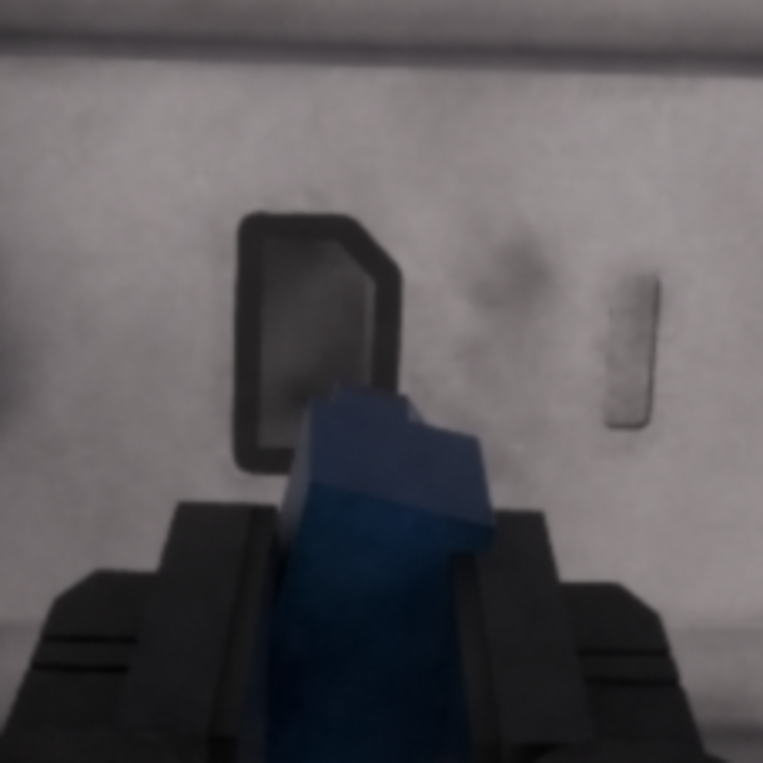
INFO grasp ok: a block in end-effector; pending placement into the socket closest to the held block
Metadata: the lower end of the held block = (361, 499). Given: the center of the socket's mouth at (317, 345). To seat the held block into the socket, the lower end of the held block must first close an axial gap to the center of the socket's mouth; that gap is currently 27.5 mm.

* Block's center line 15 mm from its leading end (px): (360, 576)
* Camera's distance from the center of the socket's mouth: 20.1 cm
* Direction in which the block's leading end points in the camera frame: [-0.02, -0.20, 0.98]
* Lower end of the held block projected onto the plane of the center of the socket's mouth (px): (341, 384)
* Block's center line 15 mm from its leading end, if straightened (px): (374, 578)
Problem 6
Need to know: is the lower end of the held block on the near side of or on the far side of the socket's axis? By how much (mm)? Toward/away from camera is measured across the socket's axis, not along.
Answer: 3.9 mm to the far side
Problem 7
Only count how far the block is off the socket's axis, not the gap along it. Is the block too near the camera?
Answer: No
